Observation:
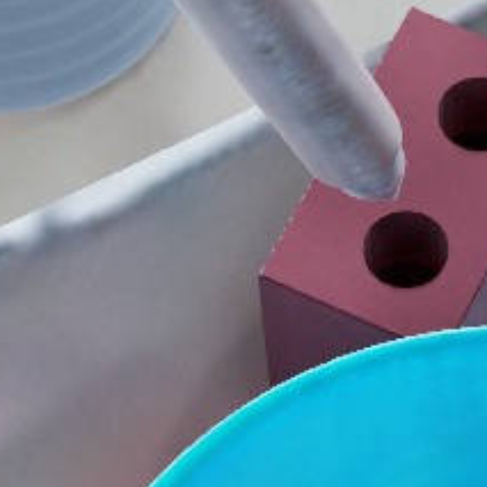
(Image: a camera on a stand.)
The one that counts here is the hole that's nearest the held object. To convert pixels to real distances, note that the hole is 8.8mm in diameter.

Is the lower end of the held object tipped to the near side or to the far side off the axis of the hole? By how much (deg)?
Far side, 11°
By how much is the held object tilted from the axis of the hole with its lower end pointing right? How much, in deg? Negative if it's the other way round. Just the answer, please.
+11
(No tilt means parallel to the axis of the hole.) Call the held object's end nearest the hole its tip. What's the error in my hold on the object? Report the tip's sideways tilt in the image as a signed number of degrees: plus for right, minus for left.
11°
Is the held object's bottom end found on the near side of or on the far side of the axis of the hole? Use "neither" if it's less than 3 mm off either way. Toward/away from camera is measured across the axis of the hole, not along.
neither
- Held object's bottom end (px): [393, 197]
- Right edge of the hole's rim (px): [449, 248]
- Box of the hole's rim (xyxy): [362, 210, 448, 288]
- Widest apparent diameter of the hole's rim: 86 px
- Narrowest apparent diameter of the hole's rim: 77 px
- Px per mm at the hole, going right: 9.8
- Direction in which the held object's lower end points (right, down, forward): [0.14, 0.29, 0.95]
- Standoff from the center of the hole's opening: 9 mm
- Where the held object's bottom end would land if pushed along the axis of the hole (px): [394, 236]
